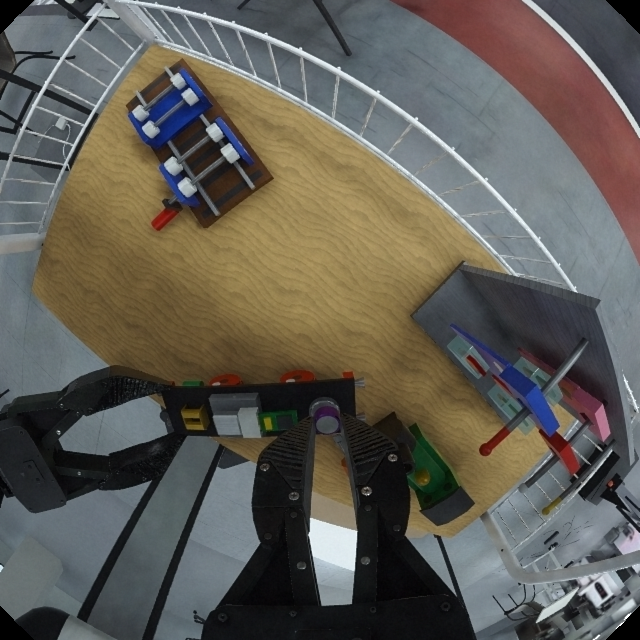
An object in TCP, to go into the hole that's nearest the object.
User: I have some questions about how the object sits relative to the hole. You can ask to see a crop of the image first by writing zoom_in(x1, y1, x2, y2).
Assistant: zoom_in(280, 350, 380, 450)
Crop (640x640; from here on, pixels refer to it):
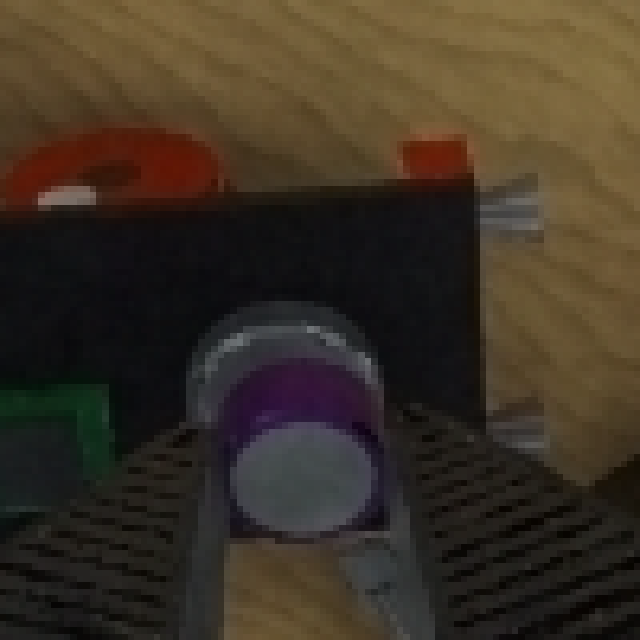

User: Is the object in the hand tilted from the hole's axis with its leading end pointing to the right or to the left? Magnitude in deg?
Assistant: 0.3° right

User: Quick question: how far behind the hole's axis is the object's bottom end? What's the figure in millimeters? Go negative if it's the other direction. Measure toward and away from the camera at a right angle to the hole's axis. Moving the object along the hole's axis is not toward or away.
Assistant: -8

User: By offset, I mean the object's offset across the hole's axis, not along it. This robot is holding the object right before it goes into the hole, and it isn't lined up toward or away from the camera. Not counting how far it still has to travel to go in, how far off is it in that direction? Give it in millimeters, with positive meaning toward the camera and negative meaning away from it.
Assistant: +8 mm

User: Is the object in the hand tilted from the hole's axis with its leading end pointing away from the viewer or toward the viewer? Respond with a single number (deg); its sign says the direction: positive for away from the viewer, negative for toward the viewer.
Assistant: -1.4

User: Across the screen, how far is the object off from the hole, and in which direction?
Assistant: 2 mm to the right

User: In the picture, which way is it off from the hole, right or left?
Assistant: right
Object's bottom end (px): (300, 424)
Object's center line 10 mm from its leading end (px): (303, 480)
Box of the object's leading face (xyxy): [216, 356, 384, 490]
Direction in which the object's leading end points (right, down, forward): [-0.01, -0.29, 0.96]
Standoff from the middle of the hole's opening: 16 mm
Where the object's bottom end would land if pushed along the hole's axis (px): (296, 349)
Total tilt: 1.5°
